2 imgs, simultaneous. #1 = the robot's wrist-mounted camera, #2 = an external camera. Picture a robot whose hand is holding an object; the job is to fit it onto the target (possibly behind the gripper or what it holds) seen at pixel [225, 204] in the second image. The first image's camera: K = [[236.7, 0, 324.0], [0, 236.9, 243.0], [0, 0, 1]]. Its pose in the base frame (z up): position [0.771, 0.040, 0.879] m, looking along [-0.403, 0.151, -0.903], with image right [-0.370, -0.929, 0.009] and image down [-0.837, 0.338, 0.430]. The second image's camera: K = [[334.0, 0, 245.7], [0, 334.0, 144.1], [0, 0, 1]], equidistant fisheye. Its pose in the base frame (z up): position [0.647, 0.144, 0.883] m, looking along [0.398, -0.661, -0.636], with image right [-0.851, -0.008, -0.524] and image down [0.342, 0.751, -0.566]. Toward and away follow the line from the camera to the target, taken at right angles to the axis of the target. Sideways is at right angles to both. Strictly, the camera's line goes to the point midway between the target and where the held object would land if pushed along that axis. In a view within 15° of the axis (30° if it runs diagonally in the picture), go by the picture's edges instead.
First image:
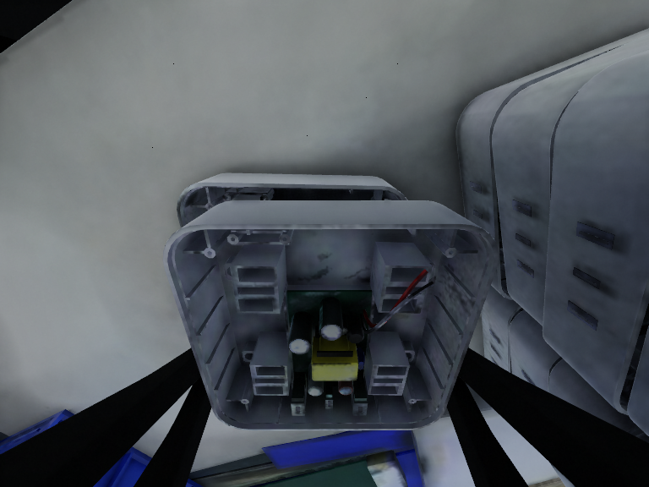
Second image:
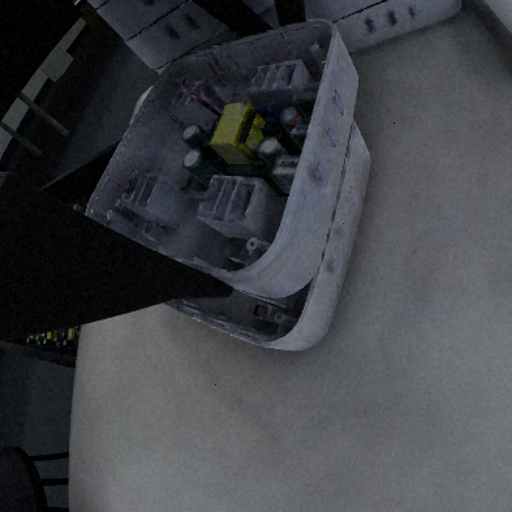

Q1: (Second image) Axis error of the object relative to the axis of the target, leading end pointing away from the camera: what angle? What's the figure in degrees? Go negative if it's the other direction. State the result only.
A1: 0
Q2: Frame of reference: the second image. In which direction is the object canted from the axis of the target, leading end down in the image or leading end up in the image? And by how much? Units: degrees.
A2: 0°
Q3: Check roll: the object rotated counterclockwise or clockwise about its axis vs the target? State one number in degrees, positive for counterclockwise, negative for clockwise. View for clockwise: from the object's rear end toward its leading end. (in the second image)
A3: 1
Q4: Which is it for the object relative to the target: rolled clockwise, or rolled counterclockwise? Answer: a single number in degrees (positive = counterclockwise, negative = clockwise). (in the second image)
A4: 1
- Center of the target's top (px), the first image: (297, 287)
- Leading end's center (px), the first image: (328, 305)
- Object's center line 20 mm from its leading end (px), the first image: (329, 343)
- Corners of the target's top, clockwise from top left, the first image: (166, 180), (418, 185), (385, 359), (213, 358)
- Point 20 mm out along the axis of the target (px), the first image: (292, 318)
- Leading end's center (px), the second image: (232, 162)
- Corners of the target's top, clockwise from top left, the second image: (193, 119), (361, 103), (291, 359), (116, 279)
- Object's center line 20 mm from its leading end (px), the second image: (201, 132)
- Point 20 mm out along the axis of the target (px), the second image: (194, 179)
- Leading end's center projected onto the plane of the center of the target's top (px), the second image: (244, 173)
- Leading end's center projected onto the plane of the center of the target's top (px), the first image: (328, 293)
